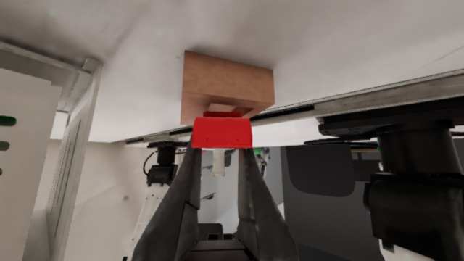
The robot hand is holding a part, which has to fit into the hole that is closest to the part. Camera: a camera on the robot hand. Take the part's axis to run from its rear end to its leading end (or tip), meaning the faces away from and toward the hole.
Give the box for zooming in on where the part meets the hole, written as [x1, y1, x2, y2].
[150, 0, 330, 180]
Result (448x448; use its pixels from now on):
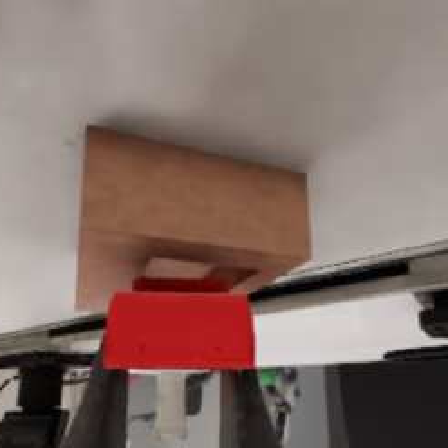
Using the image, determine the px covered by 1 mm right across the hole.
2.7
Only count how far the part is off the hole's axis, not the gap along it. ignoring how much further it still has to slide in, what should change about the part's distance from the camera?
make it farther
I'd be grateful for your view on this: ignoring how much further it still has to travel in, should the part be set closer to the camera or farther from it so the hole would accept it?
farther
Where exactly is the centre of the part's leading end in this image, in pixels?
(180, 289)
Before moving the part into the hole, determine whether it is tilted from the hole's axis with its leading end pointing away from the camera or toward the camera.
toward
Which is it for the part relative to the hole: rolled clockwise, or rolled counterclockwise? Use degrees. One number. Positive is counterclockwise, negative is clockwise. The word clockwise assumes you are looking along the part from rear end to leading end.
16
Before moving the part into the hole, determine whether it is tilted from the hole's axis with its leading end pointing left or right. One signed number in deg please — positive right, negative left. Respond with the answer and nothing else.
0
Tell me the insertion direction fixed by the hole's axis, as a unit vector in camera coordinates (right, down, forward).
[0.00, -0.98, 0.18]
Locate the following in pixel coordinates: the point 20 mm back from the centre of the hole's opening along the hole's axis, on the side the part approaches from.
(179, 343)
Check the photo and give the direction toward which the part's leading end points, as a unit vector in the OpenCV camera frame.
[0.00, -0.99, 0.13]
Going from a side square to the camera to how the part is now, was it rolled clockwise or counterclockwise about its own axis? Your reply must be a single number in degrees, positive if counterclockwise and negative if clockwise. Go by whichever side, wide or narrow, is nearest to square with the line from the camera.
0
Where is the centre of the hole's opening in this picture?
(180, 291)
